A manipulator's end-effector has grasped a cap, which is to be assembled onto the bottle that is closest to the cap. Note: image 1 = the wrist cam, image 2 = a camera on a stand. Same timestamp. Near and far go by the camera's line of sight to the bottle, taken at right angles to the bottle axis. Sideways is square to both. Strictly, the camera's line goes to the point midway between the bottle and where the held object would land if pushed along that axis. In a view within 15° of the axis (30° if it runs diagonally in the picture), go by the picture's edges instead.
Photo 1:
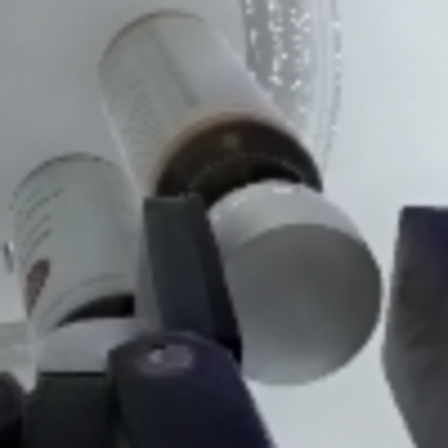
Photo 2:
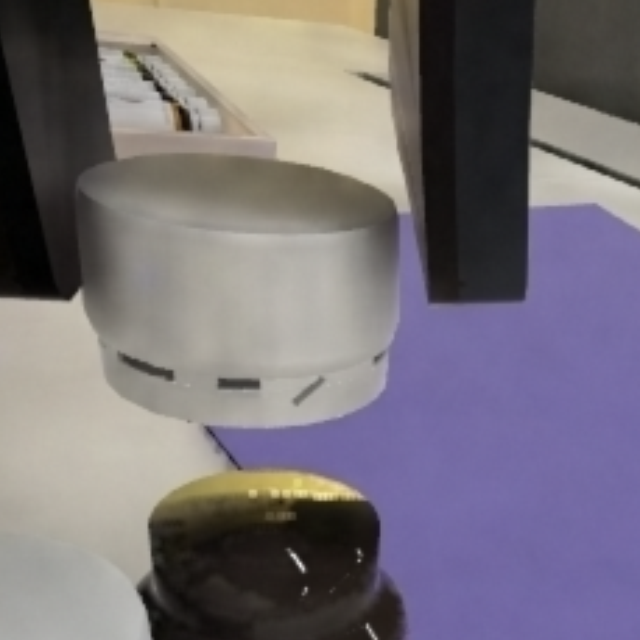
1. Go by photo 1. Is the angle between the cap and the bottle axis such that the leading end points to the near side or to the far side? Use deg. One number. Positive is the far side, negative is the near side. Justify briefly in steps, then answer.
Leading end at (267, 259)
10 mm back along its center line: (287, 294)
If it were straight, that would be at (287, 294)
The difference has a component of 0.1 px to the near side
At about 7.49 px/mm, that's 0.1 / 7.49 = 0.0 mm
Its rear end leans asin(0.0 / 10) = 0° that way
Answer: 0
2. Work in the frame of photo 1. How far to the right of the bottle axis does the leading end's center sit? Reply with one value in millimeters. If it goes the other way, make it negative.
-0.1
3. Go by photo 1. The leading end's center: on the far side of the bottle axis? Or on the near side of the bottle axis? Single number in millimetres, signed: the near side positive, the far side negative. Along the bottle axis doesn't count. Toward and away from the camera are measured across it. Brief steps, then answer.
Photo 1: leading end at (267, 259), bottle at (253, 233)
Photo 2: leading end at (250, 370), bottle at (267, 521)
Let g be the gap along the axis, d the offset away from photo 1's camera, and s the offset to the right in photo 1
s ≈ -0.1 mm
In photo 1 it looks 3.6 mm out along the axis: 0.45 g + 0.89 d = 3.6
In photo 2 it looks 11.6 mm out along the axis: 0.86 g - 0.47 d + 0.22 s = 11.6
Solving: g = 12.3 mm, d = -2.2 mm
Answer: 2.2
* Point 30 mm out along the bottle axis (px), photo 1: (313, 337)
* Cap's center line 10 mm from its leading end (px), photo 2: (245, 238)
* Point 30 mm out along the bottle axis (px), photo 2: (258, 131)
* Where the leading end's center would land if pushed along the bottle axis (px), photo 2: (254, 509)
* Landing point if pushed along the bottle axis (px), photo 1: (245, 220)
